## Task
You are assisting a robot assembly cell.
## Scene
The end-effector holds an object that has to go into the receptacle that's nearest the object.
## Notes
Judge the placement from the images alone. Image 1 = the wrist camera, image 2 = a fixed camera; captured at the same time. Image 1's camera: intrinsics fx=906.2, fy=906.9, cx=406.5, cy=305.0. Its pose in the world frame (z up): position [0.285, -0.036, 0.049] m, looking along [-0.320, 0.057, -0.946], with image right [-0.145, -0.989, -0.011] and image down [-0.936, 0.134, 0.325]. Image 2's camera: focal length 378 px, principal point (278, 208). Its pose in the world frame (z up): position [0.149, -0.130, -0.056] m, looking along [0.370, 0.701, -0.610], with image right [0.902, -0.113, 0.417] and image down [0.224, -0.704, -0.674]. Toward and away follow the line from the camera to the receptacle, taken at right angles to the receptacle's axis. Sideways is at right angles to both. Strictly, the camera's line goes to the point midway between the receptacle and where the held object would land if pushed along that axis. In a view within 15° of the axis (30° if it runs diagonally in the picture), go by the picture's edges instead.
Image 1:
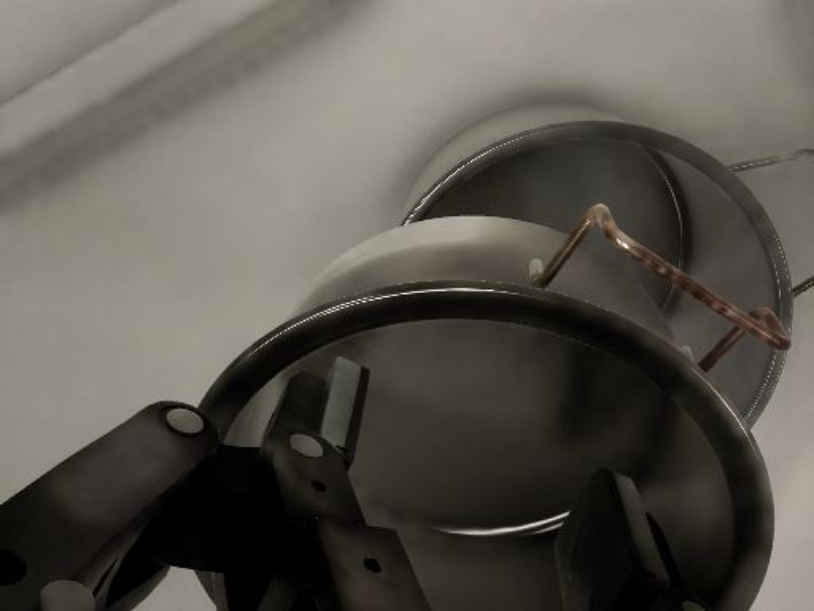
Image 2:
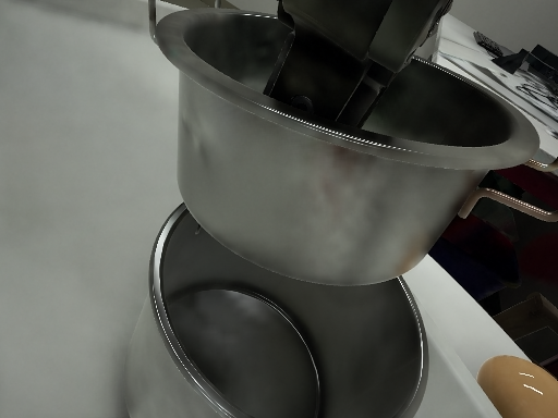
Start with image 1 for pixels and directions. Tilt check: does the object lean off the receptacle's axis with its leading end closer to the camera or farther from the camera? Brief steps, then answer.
Leading end at (475, 391)
30 mm back along its center line: (468, 485)
If it were straight, that would be at (485, 459)
The difference has a component of 22.6 px farther from the camera
At about 4.85 px/mm, that's 22.6 / 4.85 = 4.7 mm
Its rear end leans asin(4.7 / 30) = 9° that way, so its leading end points closer to the camera
=> closer
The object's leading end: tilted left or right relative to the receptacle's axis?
right
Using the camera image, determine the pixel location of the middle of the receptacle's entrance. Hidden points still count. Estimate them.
(579, 336)
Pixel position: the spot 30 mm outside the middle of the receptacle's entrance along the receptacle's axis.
(605, 390)
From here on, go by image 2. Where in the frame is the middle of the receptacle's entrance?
(303, 284)
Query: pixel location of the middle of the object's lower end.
(304, 195)
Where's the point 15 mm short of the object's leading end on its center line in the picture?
(317, 158)
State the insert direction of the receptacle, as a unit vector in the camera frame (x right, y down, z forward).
[-0.42, 0.67, 0.61]
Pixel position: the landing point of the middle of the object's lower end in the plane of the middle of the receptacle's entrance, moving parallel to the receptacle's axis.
(285, 225)
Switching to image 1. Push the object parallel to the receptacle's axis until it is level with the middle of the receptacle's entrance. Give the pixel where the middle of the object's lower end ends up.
(471, 363)
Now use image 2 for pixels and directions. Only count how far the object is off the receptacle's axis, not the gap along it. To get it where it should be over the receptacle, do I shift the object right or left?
right
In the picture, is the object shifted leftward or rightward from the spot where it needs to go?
It's shifted leftward.
